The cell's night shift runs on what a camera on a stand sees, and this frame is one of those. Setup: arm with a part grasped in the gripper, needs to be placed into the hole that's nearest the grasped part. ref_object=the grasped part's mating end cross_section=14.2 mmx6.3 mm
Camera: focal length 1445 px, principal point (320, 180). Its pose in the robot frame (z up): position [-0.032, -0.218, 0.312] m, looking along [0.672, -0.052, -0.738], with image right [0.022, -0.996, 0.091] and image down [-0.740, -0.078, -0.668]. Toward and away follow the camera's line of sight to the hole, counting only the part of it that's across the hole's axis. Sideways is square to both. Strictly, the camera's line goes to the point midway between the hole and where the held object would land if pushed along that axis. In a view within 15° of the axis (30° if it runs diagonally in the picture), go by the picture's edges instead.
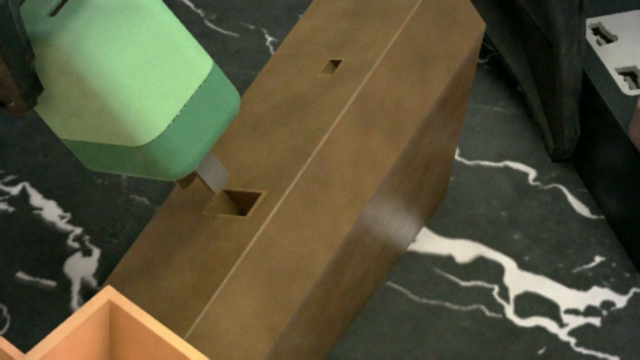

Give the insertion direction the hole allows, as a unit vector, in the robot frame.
[-0.12, -0.62, -0.78]
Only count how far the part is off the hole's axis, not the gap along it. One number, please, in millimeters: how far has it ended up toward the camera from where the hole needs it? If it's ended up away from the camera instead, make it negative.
-4.0 mm
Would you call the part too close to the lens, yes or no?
No
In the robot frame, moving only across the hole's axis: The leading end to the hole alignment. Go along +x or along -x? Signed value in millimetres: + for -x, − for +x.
2.3
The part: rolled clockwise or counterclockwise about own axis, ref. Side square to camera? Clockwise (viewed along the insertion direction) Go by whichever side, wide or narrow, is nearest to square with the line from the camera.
Counterclockwise
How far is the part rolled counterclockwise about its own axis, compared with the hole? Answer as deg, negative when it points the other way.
-1
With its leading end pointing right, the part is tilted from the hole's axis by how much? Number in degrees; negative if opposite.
-1
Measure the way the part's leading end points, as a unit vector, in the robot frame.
[-0.12, -0.60, -0.79]
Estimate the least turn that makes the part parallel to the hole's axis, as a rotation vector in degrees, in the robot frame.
[-1, 0, 0]
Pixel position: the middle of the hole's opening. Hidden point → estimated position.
(233, 202)
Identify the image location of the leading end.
(207, 184)
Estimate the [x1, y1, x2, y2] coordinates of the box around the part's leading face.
[181, 172, 233, 196]
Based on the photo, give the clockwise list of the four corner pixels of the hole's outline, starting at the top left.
(222, 189), (262, 192), (245, 216), (206, 212)
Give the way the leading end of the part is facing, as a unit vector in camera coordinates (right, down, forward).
[0.53, 0.66, 0.53]
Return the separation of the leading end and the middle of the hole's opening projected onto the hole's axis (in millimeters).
6.3 mm
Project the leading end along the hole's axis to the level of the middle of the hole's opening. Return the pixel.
(222, 201)
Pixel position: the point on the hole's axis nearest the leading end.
(218, 185)
